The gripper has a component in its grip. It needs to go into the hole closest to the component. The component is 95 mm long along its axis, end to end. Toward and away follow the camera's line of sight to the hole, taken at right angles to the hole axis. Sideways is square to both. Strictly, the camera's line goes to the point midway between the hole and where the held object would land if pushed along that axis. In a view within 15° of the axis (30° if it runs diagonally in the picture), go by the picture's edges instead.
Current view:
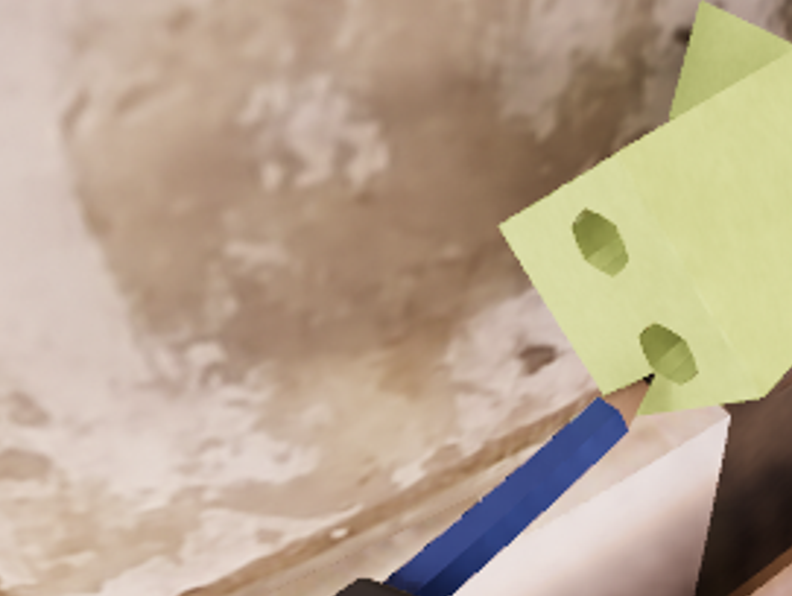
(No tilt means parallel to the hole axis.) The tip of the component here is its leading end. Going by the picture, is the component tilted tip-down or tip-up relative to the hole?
tip-up
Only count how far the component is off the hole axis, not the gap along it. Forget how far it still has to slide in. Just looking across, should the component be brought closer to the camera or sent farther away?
closer
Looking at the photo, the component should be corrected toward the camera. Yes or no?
Yes
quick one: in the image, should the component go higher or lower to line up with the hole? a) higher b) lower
a
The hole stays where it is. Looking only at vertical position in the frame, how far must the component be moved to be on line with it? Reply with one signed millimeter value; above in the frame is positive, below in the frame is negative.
+0.9 mm
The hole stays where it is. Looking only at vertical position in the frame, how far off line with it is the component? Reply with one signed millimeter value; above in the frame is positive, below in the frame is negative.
-0.9 mm
